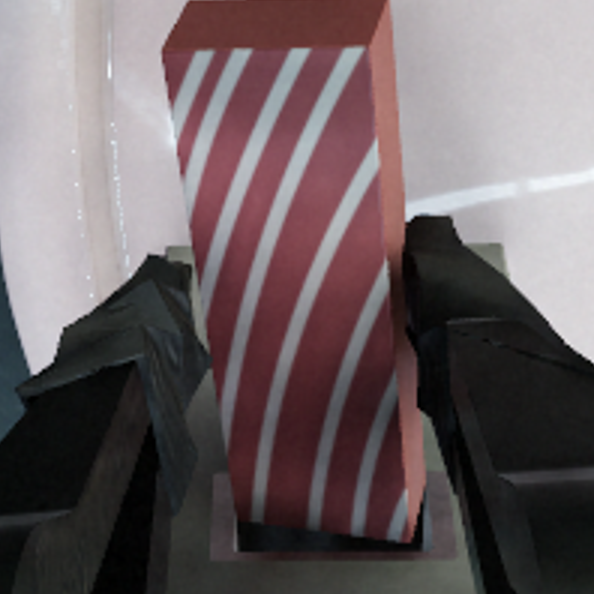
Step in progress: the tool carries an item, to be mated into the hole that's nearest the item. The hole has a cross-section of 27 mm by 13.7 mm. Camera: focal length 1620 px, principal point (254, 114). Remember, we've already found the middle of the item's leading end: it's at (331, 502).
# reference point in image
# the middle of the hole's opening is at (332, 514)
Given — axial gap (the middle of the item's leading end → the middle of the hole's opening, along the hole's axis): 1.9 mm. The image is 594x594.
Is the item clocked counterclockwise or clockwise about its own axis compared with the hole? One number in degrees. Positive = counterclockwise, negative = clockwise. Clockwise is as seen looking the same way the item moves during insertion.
-15

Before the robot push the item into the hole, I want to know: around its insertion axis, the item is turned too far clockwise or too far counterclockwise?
Too far clockwise

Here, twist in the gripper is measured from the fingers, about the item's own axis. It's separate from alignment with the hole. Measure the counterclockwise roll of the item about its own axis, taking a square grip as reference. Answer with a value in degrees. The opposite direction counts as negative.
-15

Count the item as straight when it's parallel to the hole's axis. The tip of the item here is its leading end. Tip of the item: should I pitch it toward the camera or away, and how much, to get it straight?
Toward, 2°

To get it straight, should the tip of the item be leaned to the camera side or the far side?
Lean it 2° to the camera side.

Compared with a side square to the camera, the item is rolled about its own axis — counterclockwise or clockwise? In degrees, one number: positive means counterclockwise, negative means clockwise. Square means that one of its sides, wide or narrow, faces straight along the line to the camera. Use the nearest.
-19

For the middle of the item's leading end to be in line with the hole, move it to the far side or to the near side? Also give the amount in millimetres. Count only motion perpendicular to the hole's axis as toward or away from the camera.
Near side, 0.4 mm

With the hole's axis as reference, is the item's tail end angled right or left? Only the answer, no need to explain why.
Left

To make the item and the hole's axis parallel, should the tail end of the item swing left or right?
Right

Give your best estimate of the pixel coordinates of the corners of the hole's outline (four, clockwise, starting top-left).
(235, 480), (425, 479), (434, 551), (233, 551)

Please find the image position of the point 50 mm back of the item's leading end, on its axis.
(292, 210)

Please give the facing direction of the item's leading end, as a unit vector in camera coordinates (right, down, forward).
[0.12, 0.84, 0.53]

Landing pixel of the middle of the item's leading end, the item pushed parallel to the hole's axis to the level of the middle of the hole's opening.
(331, 512)

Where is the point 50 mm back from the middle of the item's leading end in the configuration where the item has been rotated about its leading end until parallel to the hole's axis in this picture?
(334, 199)

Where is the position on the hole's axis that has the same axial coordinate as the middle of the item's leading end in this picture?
(332, 504)

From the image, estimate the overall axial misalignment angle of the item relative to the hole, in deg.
6 degrees
